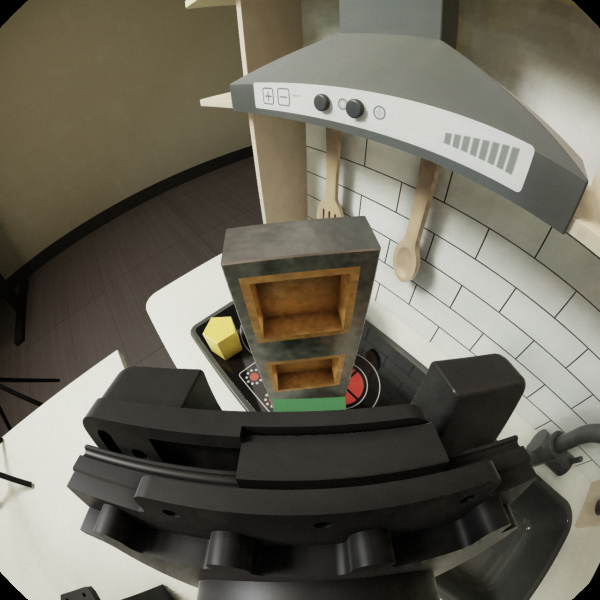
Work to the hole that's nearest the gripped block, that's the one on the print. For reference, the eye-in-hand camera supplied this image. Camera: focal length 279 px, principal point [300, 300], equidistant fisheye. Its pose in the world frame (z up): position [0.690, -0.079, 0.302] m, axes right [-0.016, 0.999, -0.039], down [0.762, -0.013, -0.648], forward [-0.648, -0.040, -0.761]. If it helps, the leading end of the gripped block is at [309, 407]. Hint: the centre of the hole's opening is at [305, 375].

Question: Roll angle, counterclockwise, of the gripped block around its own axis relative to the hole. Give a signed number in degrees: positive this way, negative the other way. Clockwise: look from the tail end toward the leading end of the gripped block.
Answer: -1.2

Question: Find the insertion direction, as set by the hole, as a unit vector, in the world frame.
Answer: [-0.99, -0.12, 0.00]

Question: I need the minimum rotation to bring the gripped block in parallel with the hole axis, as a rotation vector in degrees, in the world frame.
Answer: [0, -3, 5]

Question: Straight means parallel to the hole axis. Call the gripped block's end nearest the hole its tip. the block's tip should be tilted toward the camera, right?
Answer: no

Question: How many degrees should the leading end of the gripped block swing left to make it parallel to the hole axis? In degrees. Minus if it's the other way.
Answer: 4.7

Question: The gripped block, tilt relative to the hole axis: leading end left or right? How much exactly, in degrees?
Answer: 4.7° right

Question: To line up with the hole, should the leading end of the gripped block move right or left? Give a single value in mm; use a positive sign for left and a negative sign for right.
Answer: -0.5

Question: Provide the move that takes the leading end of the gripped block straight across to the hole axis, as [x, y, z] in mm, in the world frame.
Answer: [-0.1, 0.6, -3.4]

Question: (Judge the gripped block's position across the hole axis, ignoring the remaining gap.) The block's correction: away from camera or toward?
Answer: Away from the camera.

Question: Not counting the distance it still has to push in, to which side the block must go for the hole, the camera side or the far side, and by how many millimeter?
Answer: To the far side, 3.4 mm.

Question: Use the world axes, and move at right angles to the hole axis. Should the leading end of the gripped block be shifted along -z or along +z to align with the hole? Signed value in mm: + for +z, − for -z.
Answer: -3.4

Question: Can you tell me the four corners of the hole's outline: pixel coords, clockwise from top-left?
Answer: [271, 365], [338, 357], [334, 383], [278, 390]

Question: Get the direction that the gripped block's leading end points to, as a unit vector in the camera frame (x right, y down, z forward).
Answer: [-0.02, -0.79, 0.61]

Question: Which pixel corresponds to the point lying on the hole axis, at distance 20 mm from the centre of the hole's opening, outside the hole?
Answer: [309, 404]

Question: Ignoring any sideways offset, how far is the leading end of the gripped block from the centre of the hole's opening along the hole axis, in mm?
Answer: 22.9 mm

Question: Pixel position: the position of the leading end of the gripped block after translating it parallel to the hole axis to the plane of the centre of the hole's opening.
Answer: [304, 373]

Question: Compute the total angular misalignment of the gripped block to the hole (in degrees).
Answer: 5.3
